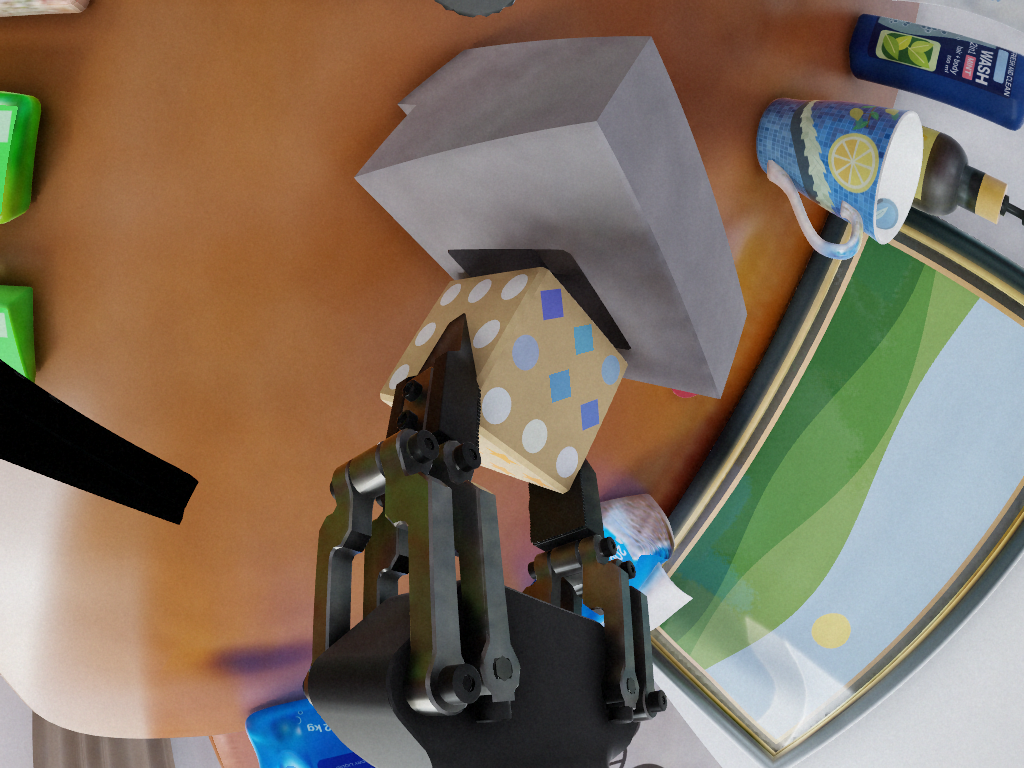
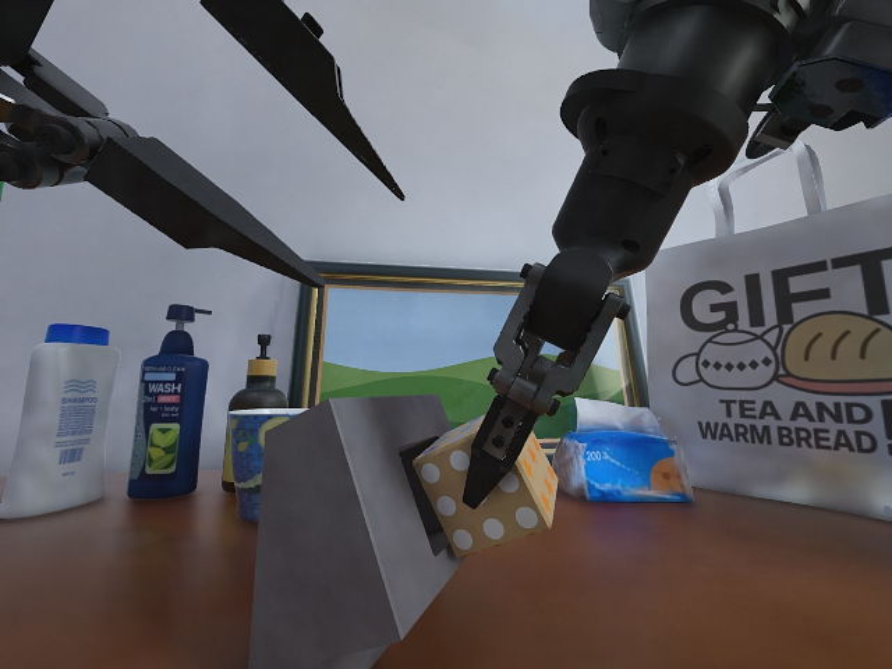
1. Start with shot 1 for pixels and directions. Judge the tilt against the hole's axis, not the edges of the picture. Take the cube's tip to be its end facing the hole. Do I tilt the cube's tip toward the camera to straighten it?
Yes.
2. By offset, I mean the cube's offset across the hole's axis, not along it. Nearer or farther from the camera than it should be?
farther
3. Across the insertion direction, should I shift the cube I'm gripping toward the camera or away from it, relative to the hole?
I should shift it toward the camera.
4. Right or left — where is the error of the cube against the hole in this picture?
Right
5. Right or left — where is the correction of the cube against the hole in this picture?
Left
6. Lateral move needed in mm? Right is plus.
-2.9 mm
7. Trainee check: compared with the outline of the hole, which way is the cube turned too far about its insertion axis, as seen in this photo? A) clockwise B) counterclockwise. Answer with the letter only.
B
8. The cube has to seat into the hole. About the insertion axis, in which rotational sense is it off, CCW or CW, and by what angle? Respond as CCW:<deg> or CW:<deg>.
CCW:10
